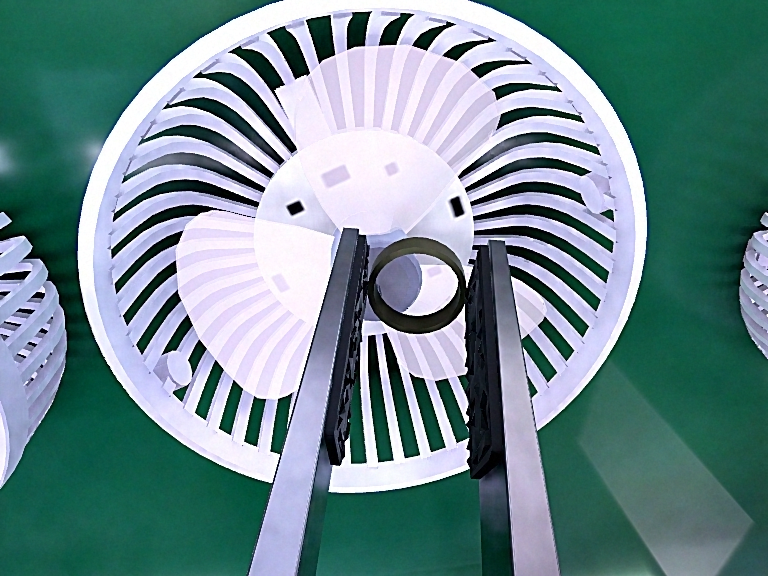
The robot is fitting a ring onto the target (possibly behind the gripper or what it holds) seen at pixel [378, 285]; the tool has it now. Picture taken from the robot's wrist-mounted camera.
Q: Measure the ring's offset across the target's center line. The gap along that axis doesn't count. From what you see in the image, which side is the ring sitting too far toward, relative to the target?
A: The right

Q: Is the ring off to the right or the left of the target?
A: It's off to the right.

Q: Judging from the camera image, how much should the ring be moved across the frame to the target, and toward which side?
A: 12.1 mm toward the left

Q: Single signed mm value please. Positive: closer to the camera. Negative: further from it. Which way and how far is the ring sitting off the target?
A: 3.3

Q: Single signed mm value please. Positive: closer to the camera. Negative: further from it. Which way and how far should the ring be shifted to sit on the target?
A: -3.3

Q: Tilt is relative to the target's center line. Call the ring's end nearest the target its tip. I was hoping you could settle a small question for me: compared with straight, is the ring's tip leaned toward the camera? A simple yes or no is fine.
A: No

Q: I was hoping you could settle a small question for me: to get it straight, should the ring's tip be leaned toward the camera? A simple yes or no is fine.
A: Yes

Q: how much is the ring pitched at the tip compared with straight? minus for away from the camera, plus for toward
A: -4°

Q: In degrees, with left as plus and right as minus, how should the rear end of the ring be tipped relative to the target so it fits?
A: -11°

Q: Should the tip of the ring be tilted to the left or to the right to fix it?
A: The tip should be tilted to the left.

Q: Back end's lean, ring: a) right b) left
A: b
